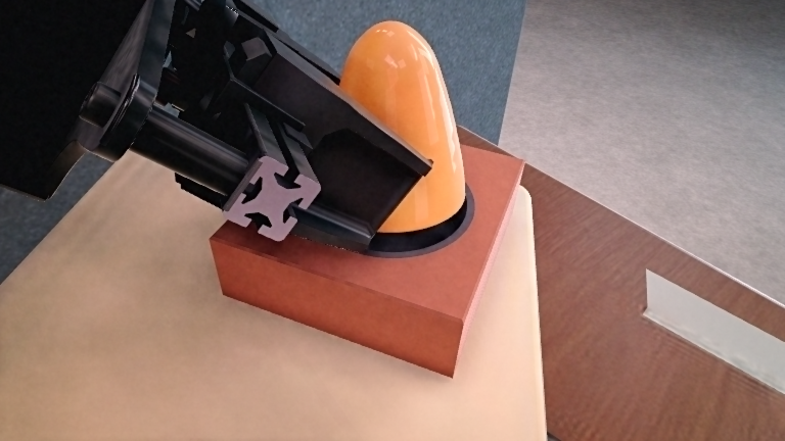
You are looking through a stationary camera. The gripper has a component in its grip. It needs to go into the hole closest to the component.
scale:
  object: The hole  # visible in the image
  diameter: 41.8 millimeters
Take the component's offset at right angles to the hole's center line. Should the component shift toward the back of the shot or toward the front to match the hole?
Toward the back
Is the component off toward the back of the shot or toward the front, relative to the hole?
Toward the front
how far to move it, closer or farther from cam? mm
farther, 2.9 mm
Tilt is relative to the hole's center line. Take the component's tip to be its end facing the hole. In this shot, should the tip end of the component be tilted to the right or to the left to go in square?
It should be tilted to the left.
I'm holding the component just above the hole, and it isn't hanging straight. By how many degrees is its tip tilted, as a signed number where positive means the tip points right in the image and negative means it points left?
4°
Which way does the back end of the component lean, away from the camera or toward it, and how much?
Away from the camera, 8 degrees.
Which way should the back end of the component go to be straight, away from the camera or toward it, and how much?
Toward the camera, 8 degrees.
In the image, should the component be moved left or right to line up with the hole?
Left
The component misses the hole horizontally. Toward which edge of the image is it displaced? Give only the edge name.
right
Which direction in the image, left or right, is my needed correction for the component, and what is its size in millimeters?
Left, 1.2 mm
